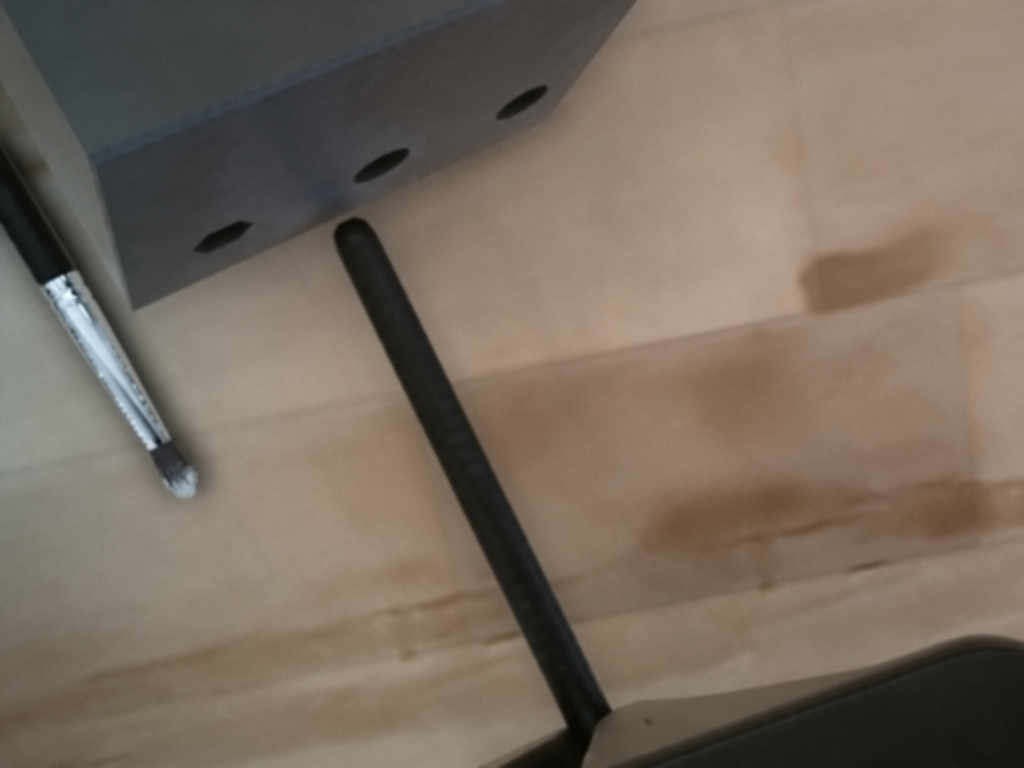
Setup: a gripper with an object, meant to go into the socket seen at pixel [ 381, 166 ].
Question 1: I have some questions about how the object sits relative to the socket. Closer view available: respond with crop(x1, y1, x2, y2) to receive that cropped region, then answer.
crop(160, 40, 610, 490)
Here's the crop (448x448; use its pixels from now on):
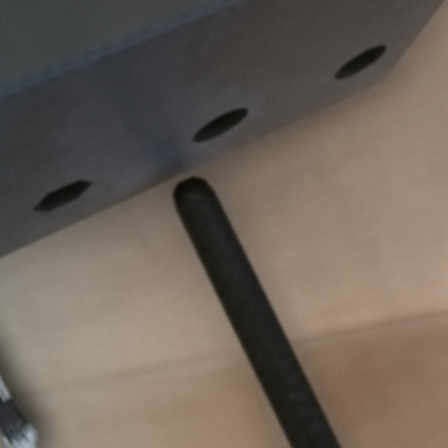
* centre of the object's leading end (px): (184, 179)
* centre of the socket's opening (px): (220, 125)
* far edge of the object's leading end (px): (185, 178)
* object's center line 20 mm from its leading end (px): (264, 340)
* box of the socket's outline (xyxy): [192, 107, 248, 142]
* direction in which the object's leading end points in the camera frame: [-0.41, -0.88, -0.24]
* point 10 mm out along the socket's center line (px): (268, 209)
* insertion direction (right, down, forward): [-0.50, -0.87, 0.01]
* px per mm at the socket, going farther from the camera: 2.6
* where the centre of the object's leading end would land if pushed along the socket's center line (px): (177, 166)
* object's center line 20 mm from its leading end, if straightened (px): (275, 338)
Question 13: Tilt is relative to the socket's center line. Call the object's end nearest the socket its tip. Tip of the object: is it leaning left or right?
Right.
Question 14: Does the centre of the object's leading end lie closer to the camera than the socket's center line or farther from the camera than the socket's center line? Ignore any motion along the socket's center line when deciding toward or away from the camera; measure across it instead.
farther
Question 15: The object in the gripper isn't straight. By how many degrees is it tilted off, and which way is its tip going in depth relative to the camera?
14.7°, tip toward the camera
